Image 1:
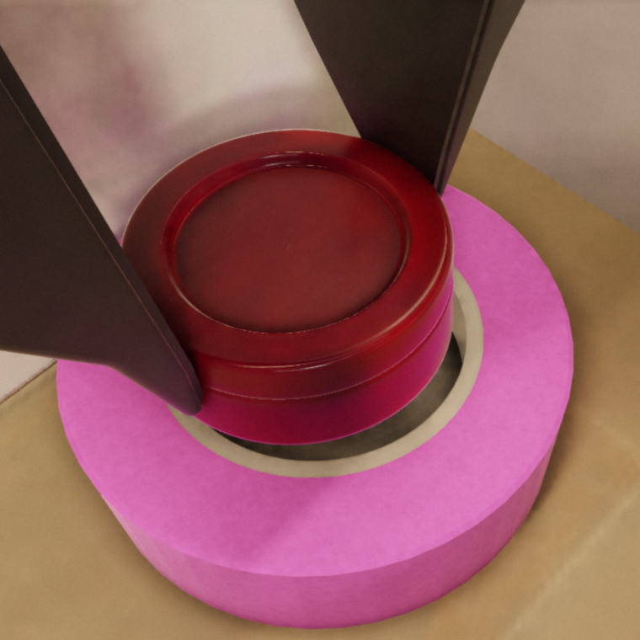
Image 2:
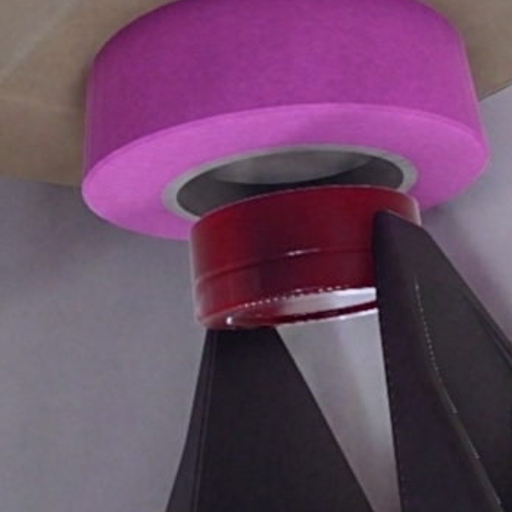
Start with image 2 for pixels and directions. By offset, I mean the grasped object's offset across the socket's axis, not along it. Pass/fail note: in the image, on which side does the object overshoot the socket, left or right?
Right

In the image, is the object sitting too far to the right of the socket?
Yes

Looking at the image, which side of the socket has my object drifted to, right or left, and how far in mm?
Right, 2 mm

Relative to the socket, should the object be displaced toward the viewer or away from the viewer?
Away from the viewer
